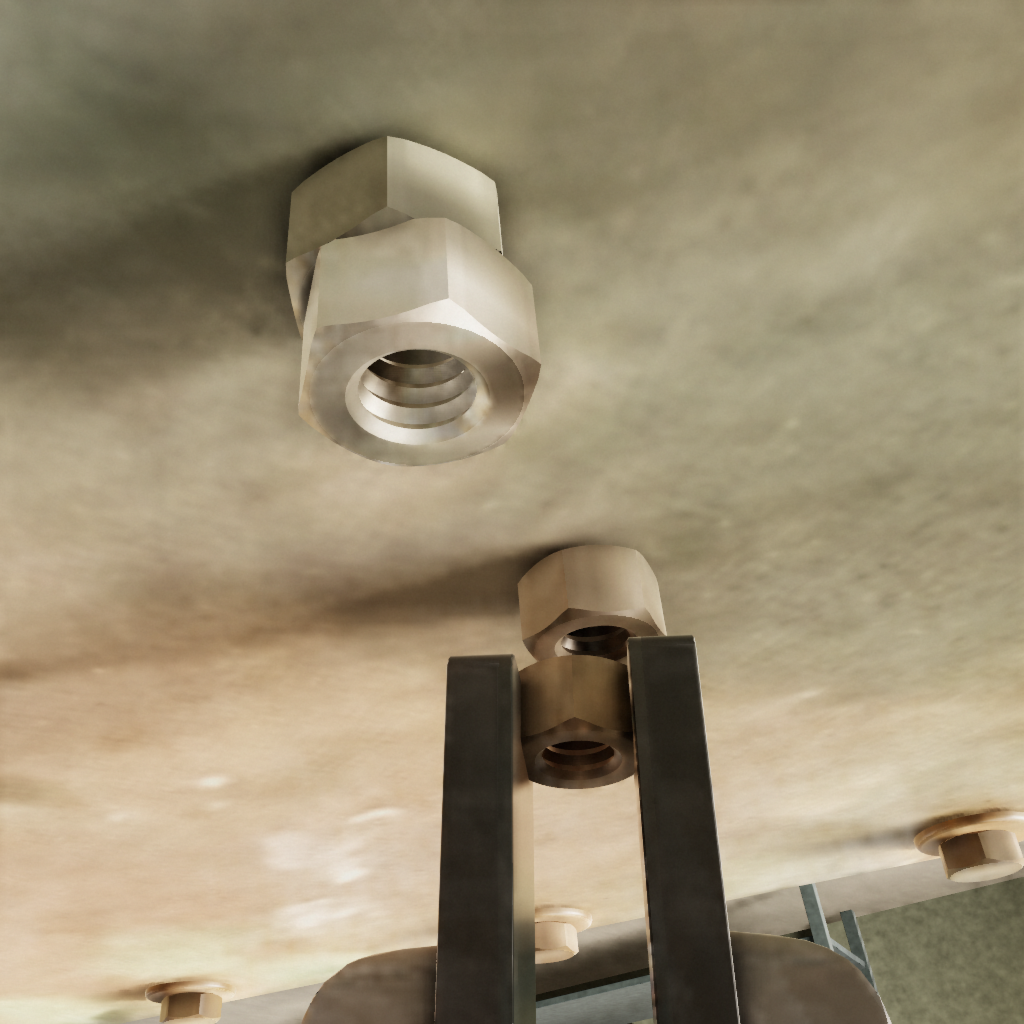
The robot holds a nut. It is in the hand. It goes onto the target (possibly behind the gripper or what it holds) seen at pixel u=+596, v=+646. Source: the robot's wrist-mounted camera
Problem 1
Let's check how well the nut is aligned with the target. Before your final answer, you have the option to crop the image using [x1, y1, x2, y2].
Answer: [400, 530, 690, 820]
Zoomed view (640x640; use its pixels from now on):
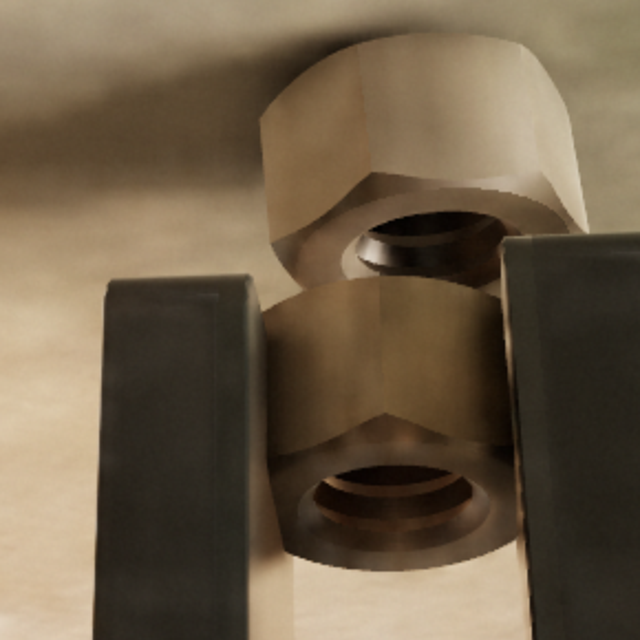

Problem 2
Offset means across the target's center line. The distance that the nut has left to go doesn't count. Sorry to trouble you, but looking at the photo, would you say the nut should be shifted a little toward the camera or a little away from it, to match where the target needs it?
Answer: toward

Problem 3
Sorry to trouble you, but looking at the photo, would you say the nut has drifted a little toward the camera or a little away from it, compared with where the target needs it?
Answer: away

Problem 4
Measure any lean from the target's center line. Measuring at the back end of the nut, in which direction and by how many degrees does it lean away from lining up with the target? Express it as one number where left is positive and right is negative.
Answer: +3°

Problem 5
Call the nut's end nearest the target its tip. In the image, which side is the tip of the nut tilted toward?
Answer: Right

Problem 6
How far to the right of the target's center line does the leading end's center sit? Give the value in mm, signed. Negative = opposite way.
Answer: -2.9

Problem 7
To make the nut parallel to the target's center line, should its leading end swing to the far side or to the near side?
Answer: near side

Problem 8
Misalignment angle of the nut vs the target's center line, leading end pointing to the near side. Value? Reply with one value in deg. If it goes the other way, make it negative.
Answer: -5
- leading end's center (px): (386, 348)
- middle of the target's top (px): (432, 256)
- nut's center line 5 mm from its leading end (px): (390, 438)
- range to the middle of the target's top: 11.4 cm
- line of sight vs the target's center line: 63°
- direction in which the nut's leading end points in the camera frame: [0.00, -0.77, 0.64]
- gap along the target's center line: 3.1 mm
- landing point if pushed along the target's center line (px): (380, 292)
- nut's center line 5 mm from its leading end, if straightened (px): (397, 442)
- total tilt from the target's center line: 6°
